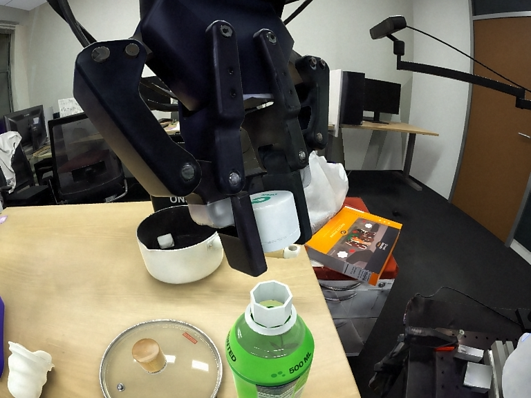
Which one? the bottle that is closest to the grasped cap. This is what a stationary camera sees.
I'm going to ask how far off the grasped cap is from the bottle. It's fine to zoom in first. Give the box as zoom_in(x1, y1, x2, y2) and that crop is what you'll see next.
zoom_in(140, 140, 350, 350)
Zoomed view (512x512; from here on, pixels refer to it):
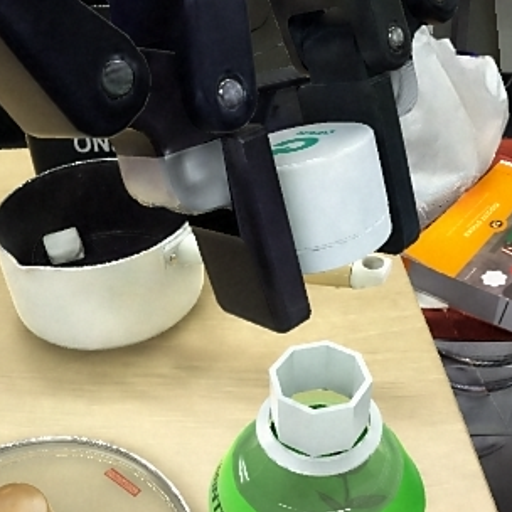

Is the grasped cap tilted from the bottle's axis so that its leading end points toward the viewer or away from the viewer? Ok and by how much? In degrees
Toward, 11°

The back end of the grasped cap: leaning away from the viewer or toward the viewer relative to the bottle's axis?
Away

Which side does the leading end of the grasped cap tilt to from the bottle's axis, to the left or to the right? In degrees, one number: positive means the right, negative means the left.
12
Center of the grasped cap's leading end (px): x=318, y=240
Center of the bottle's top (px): x=319, y=375
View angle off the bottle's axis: 43°
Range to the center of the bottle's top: 14.8 cm
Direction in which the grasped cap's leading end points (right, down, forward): [0.21, 0.95, 0.23]

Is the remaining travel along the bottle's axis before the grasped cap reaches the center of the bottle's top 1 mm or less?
No
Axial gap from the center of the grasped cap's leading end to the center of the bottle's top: 39 mm
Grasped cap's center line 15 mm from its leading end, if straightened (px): x=319, y=174
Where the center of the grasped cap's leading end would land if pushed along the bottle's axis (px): x=316, y=374
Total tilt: 17°
